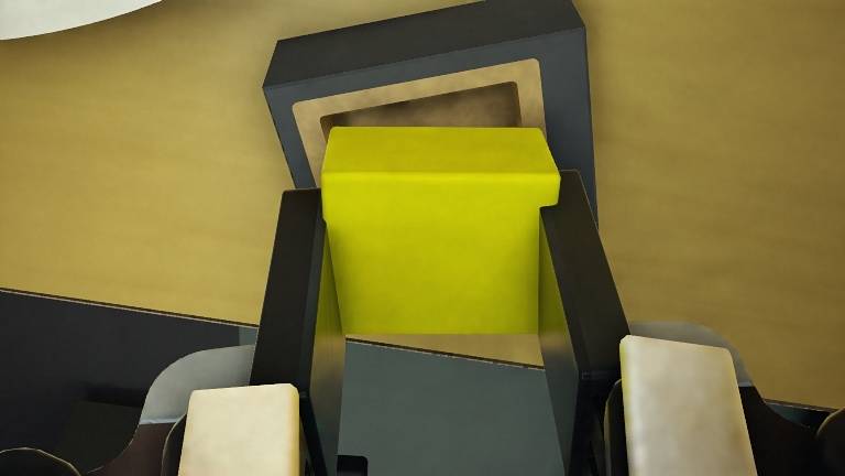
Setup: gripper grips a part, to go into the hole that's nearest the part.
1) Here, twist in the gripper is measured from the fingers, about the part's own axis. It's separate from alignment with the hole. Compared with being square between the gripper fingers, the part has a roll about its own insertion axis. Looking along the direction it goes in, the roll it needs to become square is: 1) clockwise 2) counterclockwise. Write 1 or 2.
2
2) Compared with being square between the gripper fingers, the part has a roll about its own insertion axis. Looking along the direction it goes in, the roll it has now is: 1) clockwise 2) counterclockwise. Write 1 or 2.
1
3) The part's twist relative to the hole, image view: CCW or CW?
CW
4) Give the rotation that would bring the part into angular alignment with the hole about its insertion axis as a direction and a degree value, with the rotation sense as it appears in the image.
anticlockwise 11.6 deg
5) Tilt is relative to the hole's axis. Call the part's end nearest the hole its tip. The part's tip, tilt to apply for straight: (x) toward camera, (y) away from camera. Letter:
x
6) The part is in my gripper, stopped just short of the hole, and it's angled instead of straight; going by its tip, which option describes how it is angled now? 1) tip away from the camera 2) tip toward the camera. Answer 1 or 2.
1
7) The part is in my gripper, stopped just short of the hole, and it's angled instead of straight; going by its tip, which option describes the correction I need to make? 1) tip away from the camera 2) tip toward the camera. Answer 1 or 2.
2
